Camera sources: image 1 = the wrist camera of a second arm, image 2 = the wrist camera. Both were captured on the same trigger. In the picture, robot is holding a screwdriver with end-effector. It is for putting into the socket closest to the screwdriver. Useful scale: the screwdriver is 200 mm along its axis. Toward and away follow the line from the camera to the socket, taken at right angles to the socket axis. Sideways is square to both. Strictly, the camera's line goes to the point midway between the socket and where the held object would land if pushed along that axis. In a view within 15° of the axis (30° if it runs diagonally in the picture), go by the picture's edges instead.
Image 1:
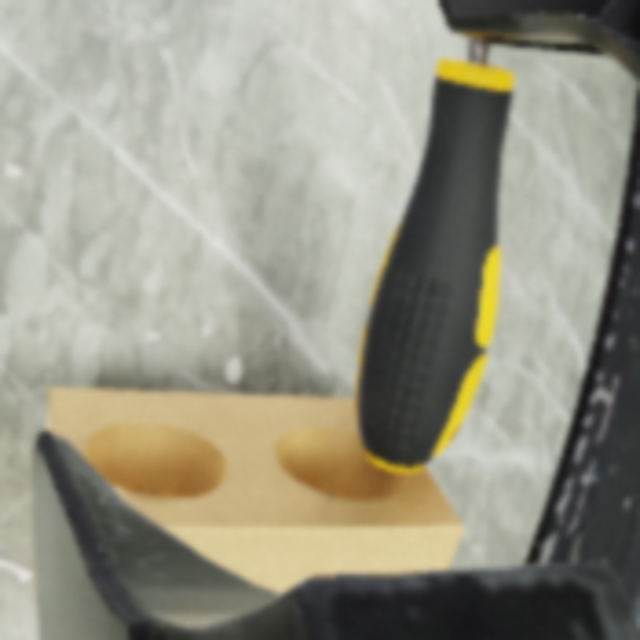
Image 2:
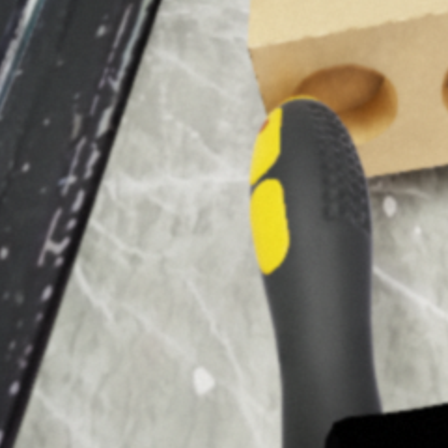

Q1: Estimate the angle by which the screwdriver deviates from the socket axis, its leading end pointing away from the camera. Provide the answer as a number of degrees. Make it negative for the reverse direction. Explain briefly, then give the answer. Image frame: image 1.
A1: If it were straight, the screwdriver would be seen about 60° from end-on
It's seen about 62° from end-on
Its back end leans 62 - 60 = 2° away from the camera, so its leading end points toward the camera
Answer: -2
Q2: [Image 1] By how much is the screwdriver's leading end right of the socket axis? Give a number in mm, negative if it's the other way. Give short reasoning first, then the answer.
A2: Leading end at (394, 458), socket at (340, 461)
Gap along the axis ≈ 3.0 mm
Pushed straight in, it lands at (391, 467)
Its miss has a component of 50.1 px right
Scale that way ≈ 3.67 px/mm
Offset = 50.1 / 3.67 = 13.7 mm
Answer: 13.7
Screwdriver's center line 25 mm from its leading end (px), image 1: (418, 372)
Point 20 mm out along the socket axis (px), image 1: (359, 395)
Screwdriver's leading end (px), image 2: (300, 115)
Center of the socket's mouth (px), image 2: (343, 109)
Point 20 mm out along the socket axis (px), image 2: (351, 148)
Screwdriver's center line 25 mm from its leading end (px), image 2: (306, 170)
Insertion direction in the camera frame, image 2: [-0.05, -0.69, 0.72]
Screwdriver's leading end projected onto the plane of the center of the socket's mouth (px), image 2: (300, 109)
